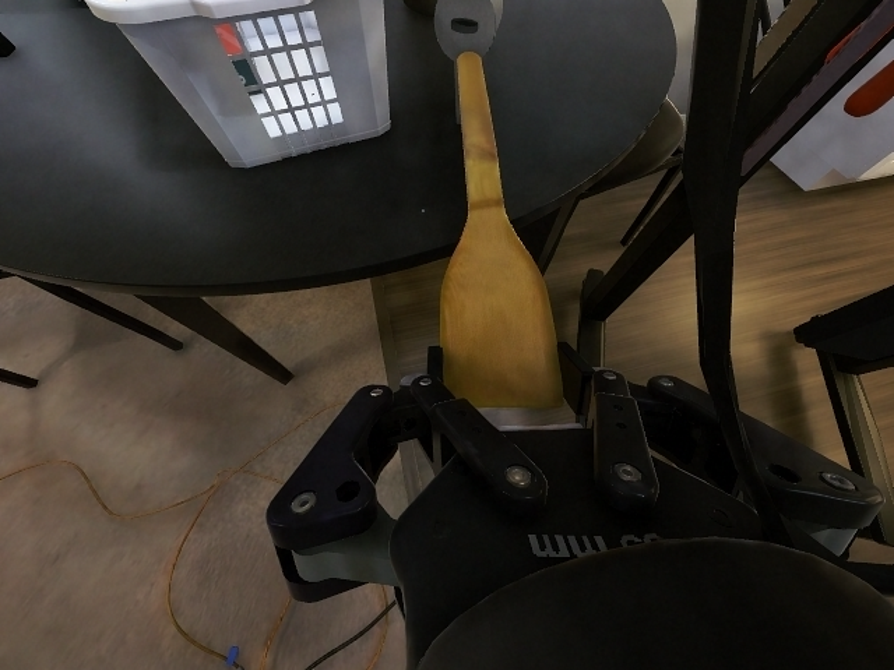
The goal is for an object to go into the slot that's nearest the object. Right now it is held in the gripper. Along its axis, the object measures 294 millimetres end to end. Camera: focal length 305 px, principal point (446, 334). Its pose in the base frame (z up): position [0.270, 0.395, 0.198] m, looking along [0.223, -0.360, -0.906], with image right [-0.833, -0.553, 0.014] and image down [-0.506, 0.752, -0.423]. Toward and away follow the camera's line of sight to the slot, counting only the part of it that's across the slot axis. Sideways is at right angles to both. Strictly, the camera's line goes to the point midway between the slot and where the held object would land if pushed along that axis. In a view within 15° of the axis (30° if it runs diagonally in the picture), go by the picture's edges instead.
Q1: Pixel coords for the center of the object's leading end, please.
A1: (468, 56)
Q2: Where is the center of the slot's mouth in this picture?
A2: (464, 26)
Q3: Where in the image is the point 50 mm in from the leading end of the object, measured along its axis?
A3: (472, 93)
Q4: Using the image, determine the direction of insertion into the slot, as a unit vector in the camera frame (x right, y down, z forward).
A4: [0.24, -0.88, 0.41]
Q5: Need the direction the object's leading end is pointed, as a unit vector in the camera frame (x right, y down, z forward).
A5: [-0.03, -0.93, 0.37]
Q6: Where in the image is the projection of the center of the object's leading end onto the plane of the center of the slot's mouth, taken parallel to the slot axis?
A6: (471, 48)
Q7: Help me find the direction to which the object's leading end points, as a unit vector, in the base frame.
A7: [0.58, -0.81, 0.05]
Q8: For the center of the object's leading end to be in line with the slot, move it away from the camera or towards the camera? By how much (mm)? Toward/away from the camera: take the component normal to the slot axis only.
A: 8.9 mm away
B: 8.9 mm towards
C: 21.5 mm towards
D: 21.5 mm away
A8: B
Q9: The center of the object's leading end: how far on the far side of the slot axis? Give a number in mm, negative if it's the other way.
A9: 8.9
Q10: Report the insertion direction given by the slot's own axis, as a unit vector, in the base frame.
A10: [0.34, -0.94, 0.00]
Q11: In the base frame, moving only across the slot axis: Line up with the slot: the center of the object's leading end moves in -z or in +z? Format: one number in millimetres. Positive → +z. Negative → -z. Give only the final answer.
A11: 13.6
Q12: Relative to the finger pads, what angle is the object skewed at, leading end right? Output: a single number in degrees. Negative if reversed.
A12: 0
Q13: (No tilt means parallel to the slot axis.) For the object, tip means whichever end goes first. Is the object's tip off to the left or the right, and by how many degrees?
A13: The left, 16°
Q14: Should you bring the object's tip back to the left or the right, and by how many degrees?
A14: The right, 16°
